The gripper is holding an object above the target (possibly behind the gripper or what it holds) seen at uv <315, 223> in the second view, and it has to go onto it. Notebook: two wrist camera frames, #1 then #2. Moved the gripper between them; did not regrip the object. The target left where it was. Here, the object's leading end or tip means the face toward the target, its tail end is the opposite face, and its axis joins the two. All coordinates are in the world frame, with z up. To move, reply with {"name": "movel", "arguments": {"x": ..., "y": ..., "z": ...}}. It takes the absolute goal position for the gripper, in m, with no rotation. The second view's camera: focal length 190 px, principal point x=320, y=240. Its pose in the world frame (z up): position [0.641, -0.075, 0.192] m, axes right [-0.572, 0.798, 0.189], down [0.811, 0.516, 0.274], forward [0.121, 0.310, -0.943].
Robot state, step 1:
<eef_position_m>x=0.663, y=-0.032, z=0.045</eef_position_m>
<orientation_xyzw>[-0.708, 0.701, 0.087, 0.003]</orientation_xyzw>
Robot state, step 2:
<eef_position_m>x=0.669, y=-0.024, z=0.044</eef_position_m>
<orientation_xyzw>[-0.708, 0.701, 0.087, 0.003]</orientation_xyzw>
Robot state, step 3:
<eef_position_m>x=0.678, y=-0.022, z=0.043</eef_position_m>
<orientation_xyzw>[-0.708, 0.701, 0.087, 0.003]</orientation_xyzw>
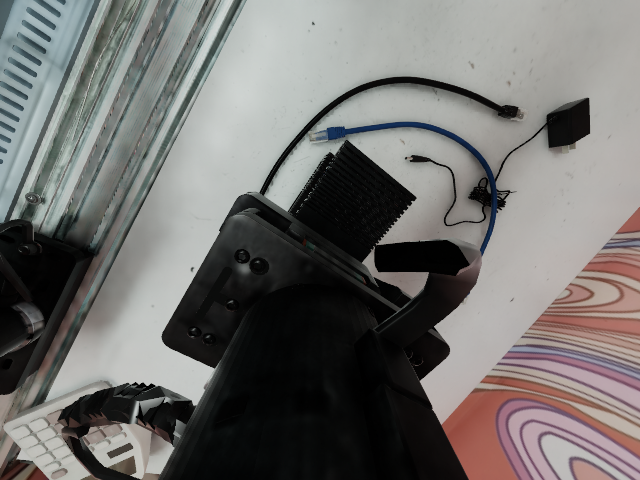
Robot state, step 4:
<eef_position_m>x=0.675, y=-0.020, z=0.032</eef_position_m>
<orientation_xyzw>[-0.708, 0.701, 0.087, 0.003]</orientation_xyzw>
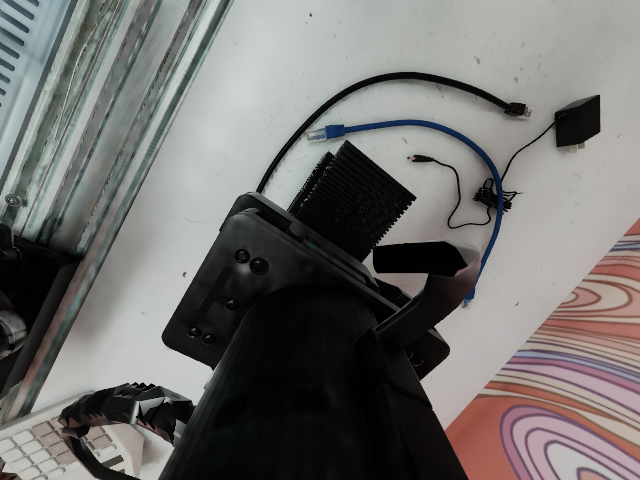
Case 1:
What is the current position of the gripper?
x=0.675, y=-0.020, z=0.032
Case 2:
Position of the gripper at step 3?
x=0.678, y=-0.022, z=0.043
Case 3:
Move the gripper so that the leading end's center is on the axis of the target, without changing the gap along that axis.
{"name": "movel", "arguments": {"x": 0.672, "y": -0.022, "z": 0.032}}
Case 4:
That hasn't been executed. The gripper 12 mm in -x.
{"name": "movel", "arguments": {"x": 0.663, "y": -0.020, "z": 0.032}}
